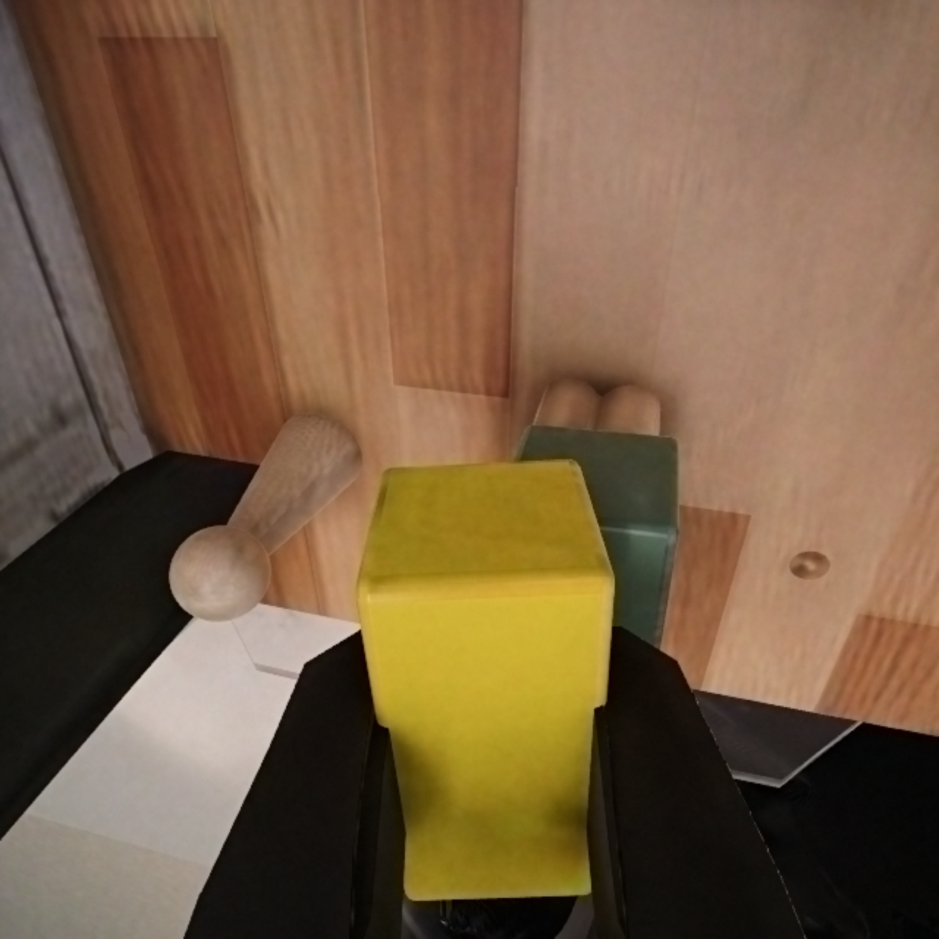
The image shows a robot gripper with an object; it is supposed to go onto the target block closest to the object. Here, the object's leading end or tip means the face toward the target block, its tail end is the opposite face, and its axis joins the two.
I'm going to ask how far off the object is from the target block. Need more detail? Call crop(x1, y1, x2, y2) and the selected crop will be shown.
crop(230, 310, 810, 890)
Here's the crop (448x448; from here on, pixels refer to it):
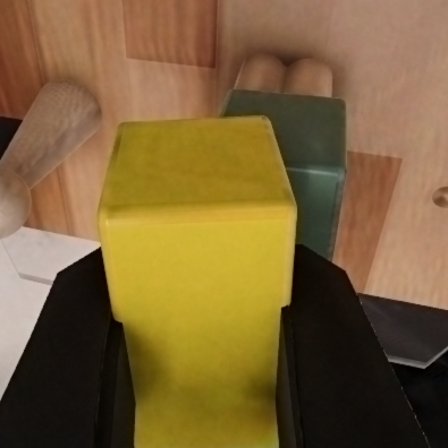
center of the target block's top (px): (269, 214)
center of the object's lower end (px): (198, 238)
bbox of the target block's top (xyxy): [202, 153, 349, 271]
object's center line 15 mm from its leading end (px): (200, 292)
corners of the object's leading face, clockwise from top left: (116, 118), (269, 111), (262, 332), (144, 336)
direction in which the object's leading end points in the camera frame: [0.00, -0.48, 0.88]
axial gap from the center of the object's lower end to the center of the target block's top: 7 mm
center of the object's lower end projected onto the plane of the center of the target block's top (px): (205, 217)
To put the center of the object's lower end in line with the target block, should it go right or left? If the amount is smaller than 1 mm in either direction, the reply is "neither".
right
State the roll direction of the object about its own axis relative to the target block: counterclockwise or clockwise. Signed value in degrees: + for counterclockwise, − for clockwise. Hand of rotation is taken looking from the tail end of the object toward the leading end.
+1.4
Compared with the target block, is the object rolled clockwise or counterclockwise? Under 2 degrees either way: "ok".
ok
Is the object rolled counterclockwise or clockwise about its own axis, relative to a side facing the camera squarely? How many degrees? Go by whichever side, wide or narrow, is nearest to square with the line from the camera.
0.4 degrees counterclockwise
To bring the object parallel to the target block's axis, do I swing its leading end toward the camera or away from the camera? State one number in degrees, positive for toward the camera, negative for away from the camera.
+7.4
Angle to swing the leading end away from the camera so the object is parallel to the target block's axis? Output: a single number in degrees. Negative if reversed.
-7.4
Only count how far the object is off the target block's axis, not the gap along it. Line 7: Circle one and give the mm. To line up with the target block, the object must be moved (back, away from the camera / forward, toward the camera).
Forward, toward the camera, 6 mm
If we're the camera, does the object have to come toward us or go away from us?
toward us
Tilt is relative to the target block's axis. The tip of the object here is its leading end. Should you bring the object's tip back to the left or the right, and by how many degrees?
The right, 13.8°
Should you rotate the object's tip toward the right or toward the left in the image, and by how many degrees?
Toward the right, 13.8°
